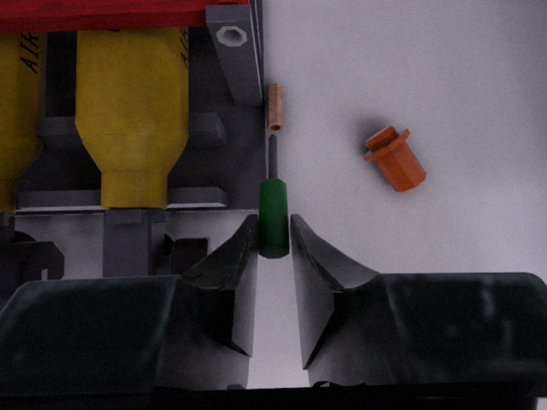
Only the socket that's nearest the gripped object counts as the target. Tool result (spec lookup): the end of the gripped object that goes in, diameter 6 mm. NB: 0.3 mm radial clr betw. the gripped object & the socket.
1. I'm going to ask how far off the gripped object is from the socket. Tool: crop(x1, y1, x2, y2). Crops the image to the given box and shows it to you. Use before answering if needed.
crop(230, 90, 330, 190)
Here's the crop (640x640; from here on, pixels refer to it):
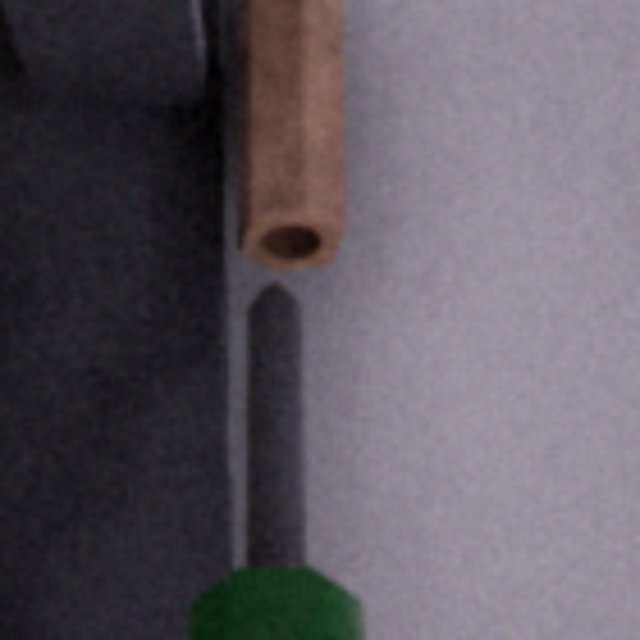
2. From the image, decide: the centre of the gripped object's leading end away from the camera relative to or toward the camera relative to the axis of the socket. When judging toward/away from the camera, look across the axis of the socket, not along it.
away
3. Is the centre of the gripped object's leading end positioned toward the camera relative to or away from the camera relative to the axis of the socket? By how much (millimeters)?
away, 1.9 mm
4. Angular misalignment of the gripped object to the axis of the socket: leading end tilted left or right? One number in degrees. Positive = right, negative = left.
0
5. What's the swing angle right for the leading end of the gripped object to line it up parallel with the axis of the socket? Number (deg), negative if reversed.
0
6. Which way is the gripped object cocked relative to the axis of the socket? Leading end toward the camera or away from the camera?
away
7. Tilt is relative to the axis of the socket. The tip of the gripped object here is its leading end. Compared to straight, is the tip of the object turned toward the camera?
No
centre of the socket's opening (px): (291, 242)
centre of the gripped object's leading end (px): (274, 291)
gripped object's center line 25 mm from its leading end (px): (275, 442)
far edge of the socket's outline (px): (291, 259)
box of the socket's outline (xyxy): [261, 225, 320, 259]
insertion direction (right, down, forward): [-0.01, -0.95, 0.30]
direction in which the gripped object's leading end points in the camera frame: [-0.01, -0.79, 0.62]
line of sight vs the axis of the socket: 57°
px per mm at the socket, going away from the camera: 5.1
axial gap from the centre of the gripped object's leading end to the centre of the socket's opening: 5.0 mm
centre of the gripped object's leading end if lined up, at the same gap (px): (291, 281)
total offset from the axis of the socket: 2.6 mm
